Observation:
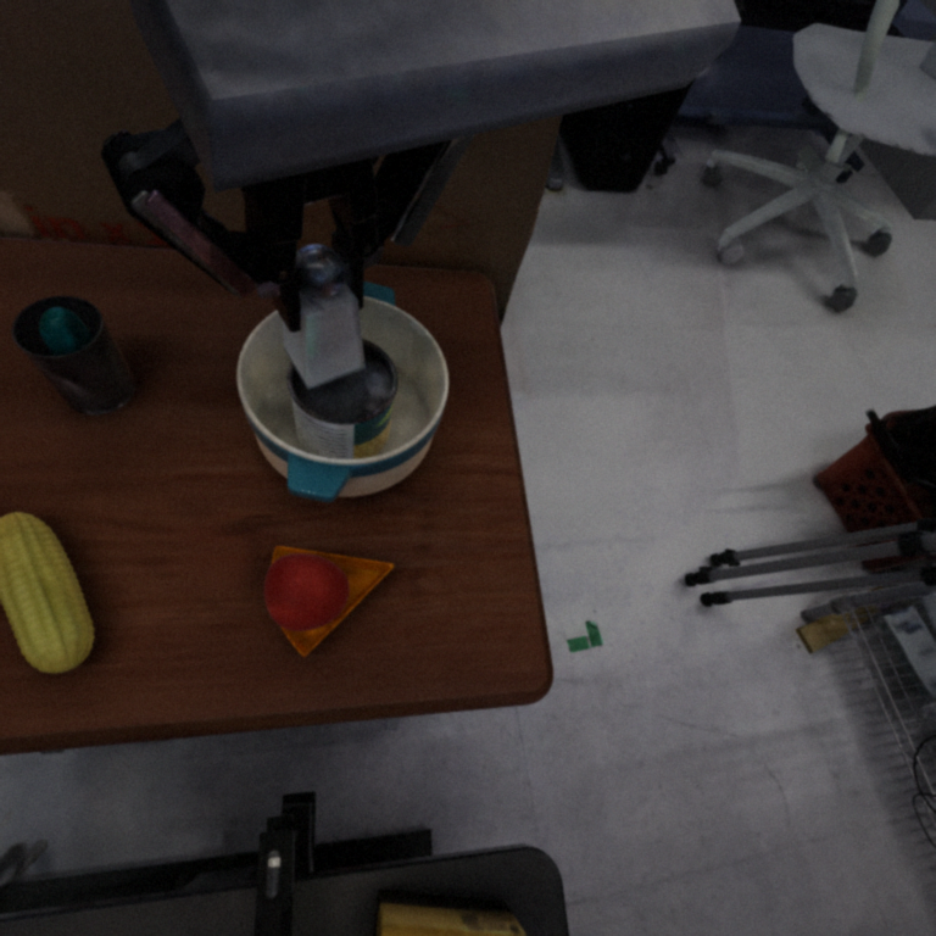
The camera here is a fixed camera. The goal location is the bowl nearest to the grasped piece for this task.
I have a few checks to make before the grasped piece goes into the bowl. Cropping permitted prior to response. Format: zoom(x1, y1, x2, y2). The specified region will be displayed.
zoom(80, 120, 570, 610)
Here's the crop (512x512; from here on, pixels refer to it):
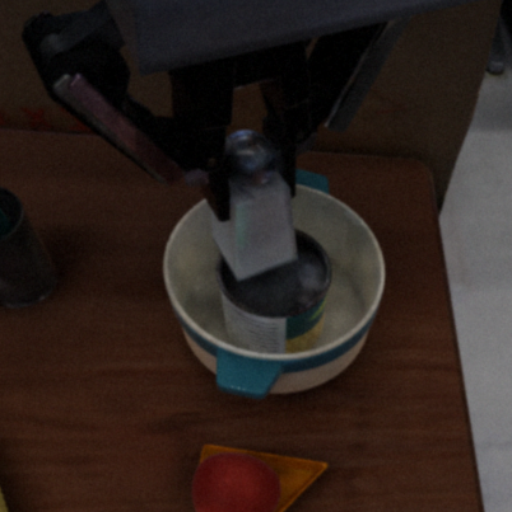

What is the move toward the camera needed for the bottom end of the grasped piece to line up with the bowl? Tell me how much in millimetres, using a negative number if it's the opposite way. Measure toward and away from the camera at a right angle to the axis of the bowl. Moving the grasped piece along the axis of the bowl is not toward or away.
3.6

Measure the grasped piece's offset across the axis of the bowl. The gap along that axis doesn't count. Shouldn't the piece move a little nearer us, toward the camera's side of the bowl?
Yes
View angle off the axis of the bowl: 36°
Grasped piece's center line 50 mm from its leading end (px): (250, 186)
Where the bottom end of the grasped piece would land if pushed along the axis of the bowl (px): (255, 257)
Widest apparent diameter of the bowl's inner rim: 212 px
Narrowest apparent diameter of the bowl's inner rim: 169 px
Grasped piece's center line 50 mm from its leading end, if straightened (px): (251, 186)
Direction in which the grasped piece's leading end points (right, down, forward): [-0.17, 0.45, 0.87]
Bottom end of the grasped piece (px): (255, 249)

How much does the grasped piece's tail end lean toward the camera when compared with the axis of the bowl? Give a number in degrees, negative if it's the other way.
0
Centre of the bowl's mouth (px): (278, 262)

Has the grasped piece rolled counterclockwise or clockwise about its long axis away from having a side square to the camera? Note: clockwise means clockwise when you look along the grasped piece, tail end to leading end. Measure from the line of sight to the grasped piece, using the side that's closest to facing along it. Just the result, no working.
Counterclockwise
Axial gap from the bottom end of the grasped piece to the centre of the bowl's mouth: 6.9 mm
